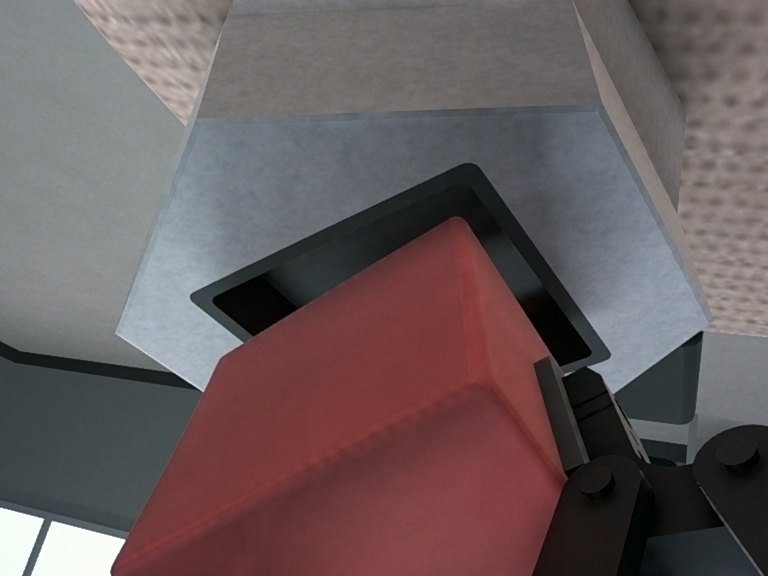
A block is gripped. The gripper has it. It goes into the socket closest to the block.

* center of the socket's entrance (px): (407, 328)
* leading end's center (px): (411, 397)
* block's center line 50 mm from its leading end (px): (409, 539)
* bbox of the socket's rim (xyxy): [204, 179, 596, 428]
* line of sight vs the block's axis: 32°
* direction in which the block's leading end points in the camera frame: [0.04, -0.41, 0.91]
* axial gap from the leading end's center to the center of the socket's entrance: 21.1 mm
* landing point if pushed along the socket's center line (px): (410, 330)
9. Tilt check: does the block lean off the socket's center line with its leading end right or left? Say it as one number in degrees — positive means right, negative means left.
1
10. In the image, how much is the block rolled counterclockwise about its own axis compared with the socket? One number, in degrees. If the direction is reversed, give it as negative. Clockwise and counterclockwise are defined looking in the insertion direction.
1
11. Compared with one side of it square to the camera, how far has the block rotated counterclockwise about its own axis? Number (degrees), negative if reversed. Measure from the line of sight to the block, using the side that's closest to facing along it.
33
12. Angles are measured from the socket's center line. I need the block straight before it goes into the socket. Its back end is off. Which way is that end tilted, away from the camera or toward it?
Toward the camera.
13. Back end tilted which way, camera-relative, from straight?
Toward the camera.
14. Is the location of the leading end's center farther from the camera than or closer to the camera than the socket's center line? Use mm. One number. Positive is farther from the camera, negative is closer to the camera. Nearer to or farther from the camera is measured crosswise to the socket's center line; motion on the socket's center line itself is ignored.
0.6
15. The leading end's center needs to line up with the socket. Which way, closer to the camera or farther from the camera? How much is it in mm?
closer, 0.6 mm
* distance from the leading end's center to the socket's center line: 1.0 mm
